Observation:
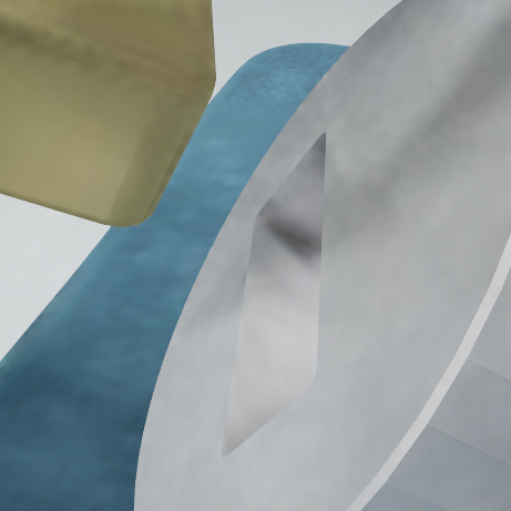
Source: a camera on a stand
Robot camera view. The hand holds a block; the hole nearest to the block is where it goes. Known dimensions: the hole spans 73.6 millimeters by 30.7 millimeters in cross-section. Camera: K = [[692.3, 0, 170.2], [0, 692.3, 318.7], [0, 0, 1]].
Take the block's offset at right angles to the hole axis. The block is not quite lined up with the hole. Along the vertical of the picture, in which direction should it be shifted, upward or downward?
Downward
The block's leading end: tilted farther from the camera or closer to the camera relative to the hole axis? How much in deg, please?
Farther, 4°
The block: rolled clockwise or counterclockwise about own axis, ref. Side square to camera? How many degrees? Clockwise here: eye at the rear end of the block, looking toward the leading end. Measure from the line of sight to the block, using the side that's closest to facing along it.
Clockwise, 27°
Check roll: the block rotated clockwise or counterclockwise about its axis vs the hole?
Counterclockwise
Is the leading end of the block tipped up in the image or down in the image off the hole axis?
Up
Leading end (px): (185, 68)
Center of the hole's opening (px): (278, 279)
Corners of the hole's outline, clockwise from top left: (326, 128), (315, 383), (219, 461), (255, 216)
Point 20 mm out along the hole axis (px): (194, 236)
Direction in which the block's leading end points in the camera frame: [0.93, 0.27, 0.26]
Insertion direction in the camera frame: [0.88, 0.42, 0.23]
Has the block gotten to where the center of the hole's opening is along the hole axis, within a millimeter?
No
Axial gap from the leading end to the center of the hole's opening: 36 mm
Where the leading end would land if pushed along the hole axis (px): (339, 156)
